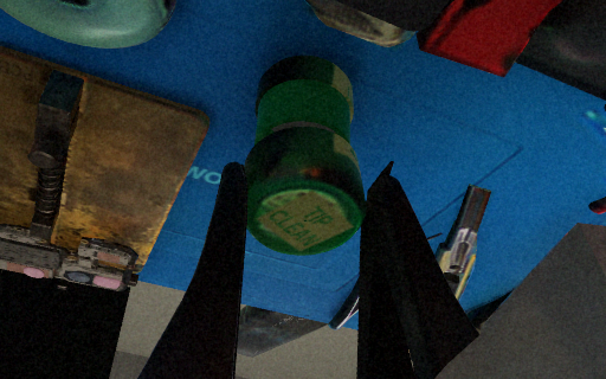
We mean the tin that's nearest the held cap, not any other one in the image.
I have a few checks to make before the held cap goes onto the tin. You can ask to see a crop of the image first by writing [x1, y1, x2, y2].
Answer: [220, 40, 410, 230]
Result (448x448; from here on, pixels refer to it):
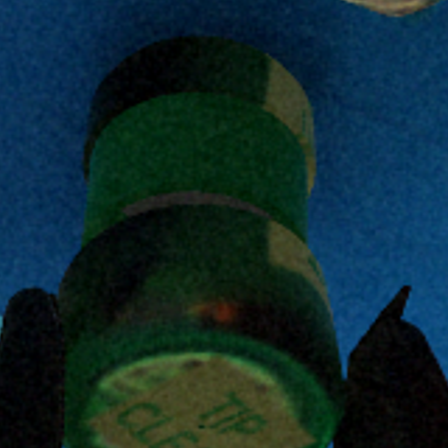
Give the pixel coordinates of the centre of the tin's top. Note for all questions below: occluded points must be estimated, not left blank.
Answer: (194, 260)
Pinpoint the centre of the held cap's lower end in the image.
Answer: (192, 310)
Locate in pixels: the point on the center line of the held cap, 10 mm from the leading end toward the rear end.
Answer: (197, 376)
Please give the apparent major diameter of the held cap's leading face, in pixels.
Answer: 272
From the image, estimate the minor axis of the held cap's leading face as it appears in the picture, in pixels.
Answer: 198
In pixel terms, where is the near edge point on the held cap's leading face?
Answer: (195, 203)
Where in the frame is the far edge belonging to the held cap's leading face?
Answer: (190, 403)
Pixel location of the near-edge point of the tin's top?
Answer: (198, 181)
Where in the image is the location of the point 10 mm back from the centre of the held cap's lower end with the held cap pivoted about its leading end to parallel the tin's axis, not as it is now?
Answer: (188, 386)
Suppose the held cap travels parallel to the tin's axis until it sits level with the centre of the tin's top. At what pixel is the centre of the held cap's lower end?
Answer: (195, 249)
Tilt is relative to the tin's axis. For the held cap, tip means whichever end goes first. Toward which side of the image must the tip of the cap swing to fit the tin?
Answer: Right
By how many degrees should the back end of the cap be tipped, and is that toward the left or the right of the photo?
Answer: 4.8°, toward the left.
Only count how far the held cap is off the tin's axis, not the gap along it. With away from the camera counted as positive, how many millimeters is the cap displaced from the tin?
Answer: -2.1 mm
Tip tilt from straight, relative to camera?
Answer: 10.1° away from the camera.
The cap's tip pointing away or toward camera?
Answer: away
